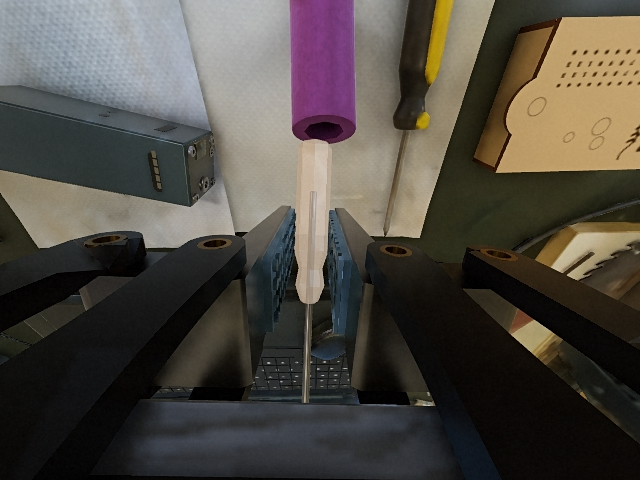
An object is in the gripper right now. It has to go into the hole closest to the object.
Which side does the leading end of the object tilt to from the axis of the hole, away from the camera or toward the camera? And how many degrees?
1° away
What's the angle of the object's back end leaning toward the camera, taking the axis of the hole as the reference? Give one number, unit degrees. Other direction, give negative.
+1
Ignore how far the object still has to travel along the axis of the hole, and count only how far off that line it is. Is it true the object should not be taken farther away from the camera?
Yes
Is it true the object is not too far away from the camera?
No
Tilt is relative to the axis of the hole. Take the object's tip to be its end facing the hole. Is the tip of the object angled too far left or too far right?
Too far right
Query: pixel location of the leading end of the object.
(315, 145)
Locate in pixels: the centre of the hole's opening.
(323, 131)
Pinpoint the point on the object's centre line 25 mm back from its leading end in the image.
(313, 197)
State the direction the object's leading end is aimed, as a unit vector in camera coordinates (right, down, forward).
[0.04, -1.00, 0.01]
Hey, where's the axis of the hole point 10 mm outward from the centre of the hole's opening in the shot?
(324, 153)
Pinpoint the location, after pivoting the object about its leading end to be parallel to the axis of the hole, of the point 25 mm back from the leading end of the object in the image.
(316, 198)
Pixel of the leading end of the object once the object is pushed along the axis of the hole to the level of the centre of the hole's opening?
(315, 133)
